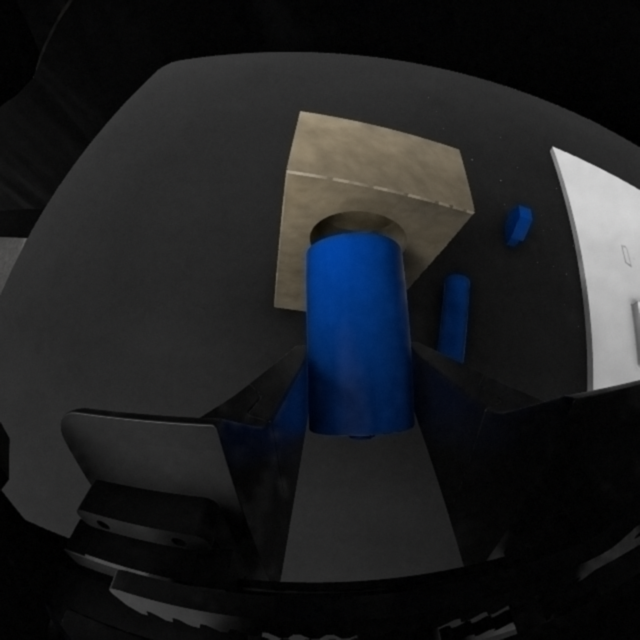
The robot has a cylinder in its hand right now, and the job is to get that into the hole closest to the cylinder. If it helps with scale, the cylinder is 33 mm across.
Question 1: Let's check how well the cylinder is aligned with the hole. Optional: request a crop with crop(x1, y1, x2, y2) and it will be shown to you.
crop(160, 160, 500, 500)
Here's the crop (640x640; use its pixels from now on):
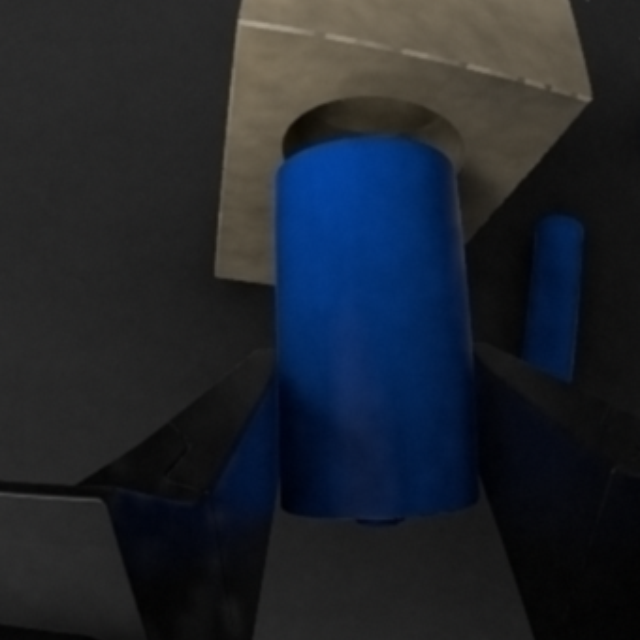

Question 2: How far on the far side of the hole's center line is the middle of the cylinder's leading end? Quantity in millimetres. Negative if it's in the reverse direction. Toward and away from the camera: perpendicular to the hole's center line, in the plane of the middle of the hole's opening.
0

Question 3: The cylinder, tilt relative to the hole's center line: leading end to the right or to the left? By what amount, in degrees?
Left, 6°

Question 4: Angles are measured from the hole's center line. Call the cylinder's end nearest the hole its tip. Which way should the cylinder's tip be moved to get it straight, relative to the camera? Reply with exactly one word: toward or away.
away

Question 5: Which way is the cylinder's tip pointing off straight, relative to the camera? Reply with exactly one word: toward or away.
toward

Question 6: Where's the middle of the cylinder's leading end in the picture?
(364, 176)

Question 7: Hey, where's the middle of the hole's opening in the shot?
(373, 155)

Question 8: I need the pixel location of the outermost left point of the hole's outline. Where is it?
(281, 152)

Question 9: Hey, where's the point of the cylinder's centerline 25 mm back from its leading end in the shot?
(372, 310)

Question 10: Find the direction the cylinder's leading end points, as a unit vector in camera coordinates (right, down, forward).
[-0.03, -0.98, 0.22]

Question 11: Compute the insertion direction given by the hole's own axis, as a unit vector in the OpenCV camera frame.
[0.09, -0.93, 0.36]

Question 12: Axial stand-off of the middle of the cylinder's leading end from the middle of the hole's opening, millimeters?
4 mm

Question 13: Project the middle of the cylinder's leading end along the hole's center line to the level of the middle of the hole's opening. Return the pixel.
(365, 156)

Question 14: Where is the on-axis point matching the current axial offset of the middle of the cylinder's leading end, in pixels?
(372, 175)

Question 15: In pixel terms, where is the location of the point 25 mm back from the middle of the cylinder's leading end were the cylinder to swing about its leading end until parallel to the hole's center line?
(357, 304)
